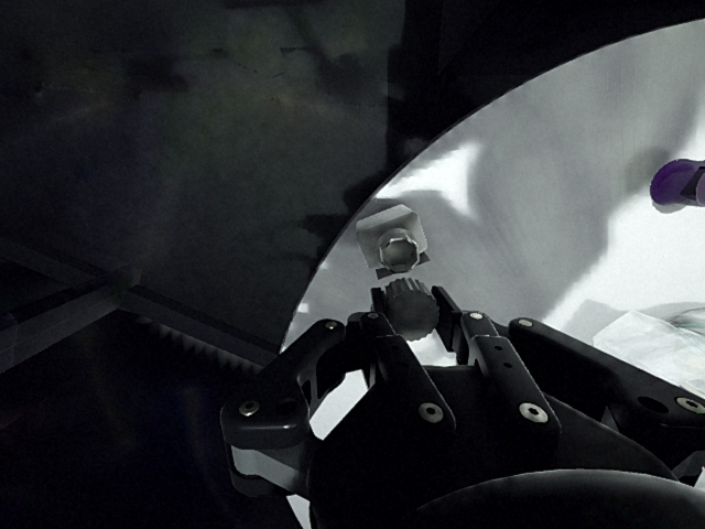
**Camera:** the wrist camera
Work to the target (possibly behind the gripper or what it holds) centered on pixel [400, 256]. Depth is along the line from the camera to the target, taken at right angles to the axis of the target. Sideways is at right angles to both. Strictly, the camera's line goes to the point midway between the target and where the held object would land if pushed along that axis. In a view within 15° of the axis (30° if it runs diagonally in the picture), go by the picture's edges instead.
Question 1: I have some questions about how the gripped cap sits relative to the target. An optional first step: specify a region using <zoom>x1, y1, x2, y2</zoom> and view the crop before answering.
<zoom>310, 220, 450, 360</zoom>
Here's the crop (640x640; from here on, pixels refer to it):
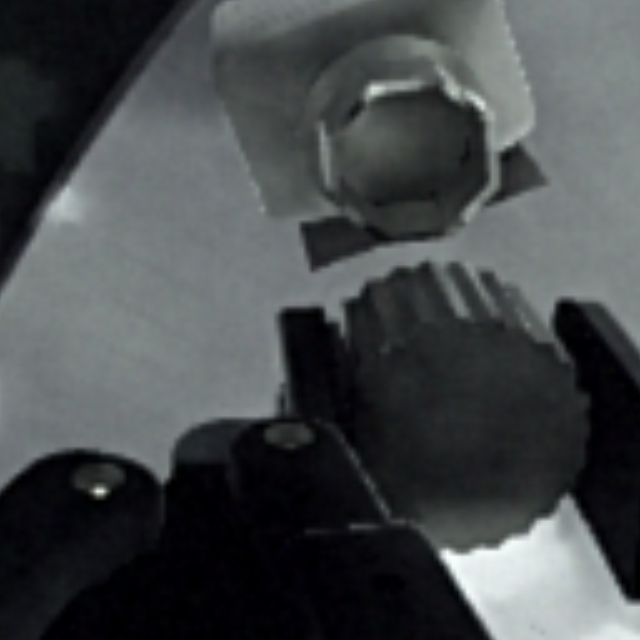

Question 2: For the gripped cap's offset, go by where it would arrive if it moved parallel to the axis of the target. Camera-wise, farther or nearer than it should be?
Farther

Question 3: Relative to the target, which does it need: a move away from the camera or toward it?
toward

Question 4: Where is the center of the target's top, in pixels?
x=413, y=163

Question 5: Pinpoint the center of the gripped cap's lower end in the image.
x=432, y=374

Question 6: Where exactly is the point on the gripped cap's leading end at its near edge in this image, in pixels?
x=382, y=271

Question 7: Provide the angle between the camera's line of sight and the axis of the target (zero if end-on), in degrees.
18.5 degrees

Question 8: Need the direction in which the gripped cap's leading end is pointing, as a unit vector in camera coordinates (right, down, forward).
[-0.01, -0.30, 0.95]

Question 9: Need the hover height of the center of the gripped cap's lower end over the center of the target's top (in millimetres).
30.3 mm

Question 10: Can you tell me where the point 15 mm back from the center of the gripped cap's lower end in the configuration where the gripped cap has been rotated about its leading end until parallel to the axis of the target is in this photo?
x=453, y=427

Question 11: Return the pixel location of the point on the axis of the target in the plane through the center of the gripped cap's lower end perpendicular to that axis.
x=450, y=228

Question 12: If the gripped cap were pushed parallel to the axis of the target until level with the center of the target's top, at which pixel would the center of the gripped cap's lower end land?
x=398, y=290
